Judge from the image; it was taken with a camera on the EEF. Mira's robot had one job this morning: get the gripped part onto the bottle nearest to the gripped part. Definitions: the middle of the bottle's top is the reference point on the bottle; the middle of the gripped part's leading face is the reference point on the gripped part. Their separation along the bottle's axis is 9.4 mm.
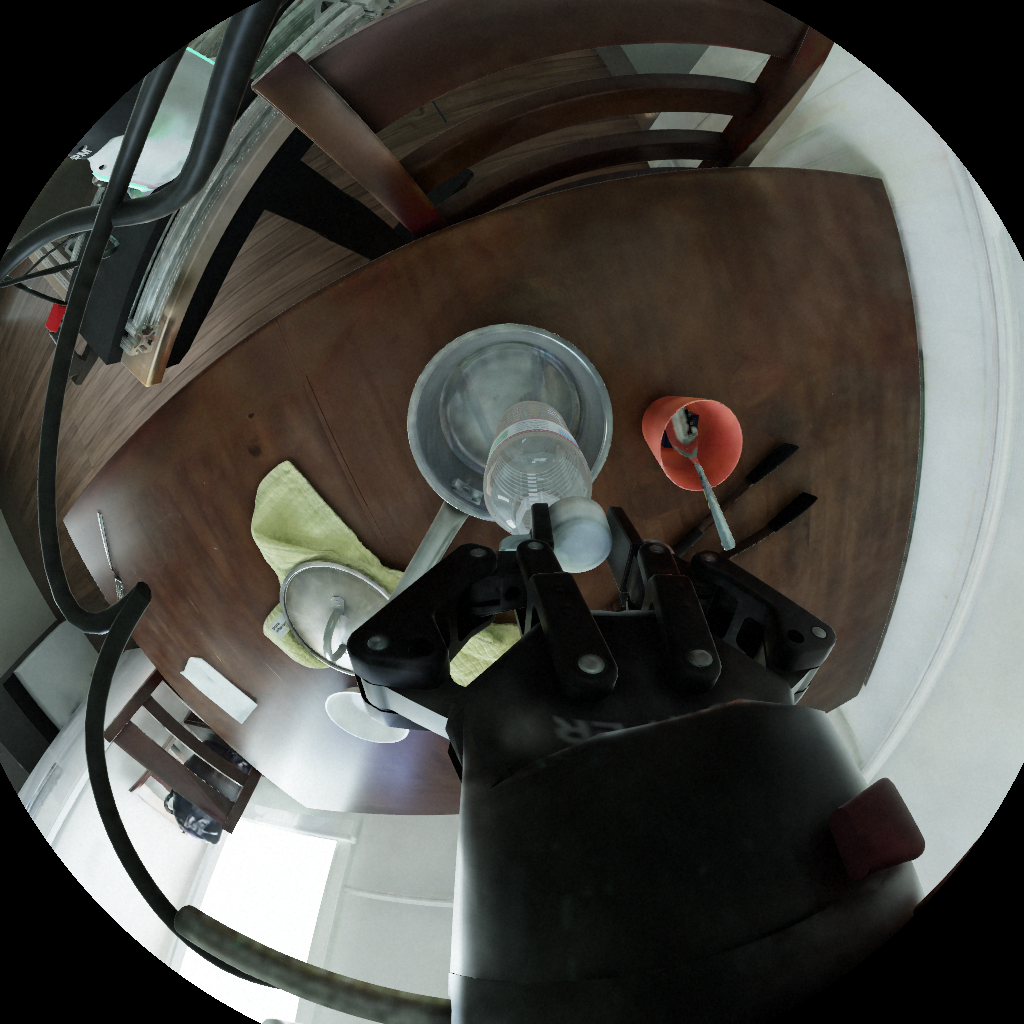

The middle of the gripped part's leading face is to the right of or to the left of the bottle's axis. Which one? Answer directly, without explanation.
Right

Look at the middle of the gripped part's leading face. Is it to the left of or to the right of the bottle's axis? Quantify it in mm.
14.2 mm right

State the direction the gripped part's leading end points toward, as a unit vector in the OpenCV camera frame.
[0.00, -0.52, 0.85]

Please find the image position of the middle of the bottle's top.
(542, 525)

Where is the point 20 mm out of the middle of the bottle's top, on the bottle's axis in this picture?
(544, 546)

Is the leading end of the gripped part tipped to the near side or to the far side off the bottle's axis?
Near side

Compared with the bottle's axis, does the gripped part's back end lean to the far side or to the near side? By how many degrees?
7° to the far side

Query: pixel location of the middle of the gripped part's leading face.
(573, 524)

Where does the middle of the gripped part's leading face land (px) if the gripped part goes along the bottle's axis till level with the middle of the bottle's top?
(571, 515)

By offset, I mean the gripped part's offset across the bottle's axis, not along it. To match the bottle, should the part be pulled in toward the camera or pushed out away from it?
Pushed out

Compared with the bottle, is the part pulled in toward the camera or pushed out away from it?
Pulled in
